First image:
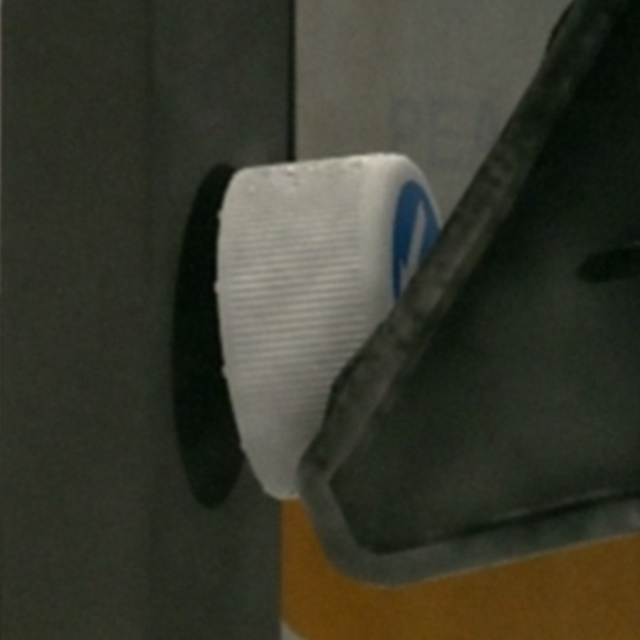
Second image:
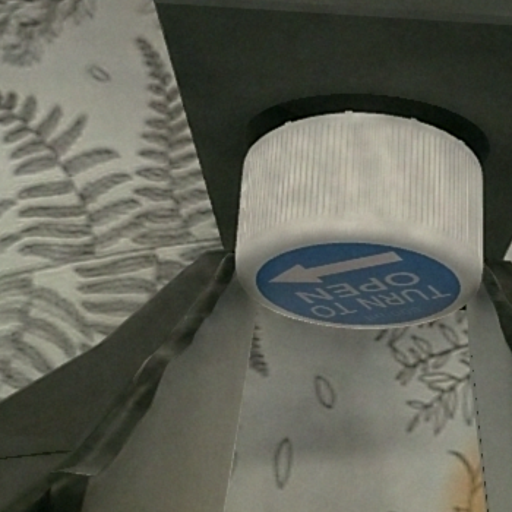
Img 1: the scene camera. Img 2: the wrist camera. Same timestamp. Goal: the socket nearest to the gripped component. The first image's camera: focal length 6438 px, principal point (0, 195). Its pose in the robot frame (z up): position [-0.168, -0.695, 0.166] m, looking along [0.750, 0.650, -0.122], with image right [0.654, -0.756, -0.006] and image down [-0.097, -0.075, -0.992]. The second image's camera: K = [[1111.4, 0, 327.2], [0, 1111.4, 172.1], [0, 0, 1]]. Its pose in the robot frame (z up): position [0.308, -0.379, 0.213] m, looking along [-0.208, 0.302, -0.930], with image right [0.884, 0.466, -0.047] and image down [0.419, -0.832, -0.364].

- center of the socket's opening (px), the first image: (218, 335)
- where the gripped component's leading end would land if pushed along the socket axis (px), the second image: (364, 145)
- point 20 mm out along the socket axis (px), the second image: (357, 297)

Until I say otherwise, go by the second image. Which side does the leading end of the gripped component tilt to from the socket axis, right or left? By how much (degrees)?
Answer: left, 1 deg

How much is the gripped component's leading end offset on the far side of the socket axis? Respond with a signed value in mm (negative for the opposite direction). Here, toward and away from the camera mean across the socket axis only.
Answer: -0.3
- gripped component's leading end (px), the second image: (362, 174)
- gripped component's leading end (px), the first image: (259, 334)

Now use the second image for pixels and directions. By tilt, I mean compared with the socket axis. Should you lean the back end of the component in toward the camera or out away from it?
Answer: away

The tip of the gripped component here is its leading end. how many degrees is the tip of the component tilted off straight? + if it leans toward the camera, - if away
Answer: -8°
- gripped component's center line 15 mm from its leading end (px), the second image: (357, 283)
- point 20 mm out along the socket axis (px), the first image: (433, 343)
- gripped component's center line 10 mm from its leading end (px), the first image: (366, 322)
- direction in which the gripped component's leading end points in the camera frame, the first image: [-0.95, 0.11, 0.28]
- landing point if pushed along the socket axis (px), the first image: (217, 332)
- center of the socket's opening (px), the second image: (366, 146)

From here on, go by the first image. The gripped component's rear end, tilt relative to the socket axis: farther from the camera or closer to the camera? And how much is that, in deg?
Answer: 0 deg
